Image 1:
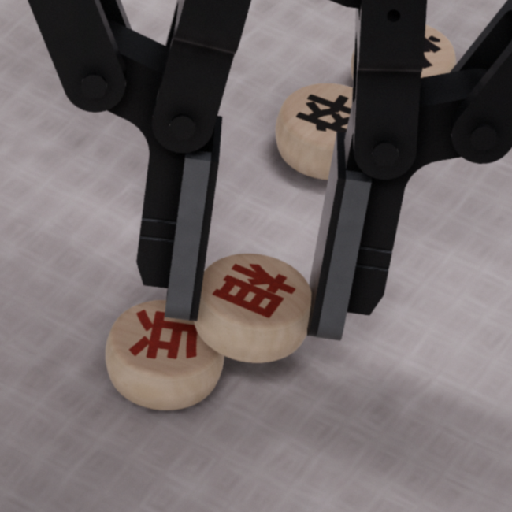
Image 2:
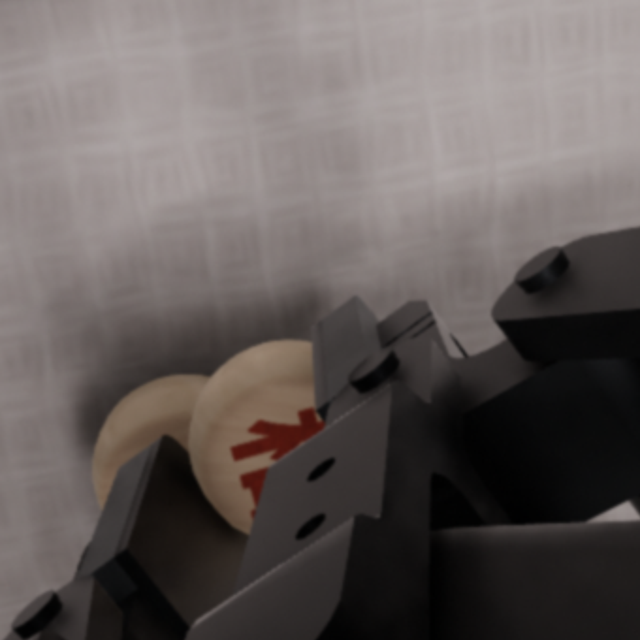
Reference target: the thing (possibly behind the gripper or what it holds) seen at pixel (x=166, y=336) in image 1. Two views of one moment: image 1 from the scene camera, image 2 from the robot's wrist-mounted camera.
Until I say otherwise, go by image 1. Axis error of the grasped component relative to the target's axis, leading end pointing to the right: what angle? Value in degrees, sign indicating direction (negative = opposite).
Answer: -3

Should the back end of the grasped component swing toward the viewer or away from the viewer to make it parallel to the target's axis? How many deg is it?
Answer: toward, 3 deg

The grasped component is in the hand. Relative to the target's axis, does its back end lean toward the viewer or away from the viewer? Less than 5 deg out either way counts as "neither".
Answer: neither

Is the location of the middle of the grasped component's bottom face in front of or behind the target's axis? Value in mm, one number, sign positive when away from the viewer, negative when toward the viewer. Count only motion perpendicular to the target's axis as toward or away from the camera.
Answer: 2.1

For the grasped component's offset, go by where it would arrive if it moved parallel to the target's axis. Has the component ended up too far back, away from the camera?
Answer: Yes
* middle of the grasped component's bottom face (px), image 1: (249, 327)
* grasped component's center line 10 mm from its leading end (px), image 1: (255, 290)
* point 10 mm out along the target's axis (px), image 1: (168, 301)
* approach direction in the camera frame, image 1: [-0.03, 0.74, 0.67]
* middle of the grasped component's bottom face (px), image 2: (283, 418)
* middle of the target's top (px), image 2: (187, 490)
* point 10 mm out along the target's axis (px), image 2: (191, 537)
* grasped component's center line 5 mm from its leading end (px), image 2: (288, 438)
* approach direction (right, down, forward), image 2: [-0.15, -0.37, 0.92]
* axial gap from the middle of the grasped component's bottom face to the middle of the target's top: 2.7 mm
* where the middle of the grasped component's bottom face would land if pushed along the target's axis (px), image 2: (280, 407)
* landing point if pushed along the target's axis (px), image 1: (248, 336)
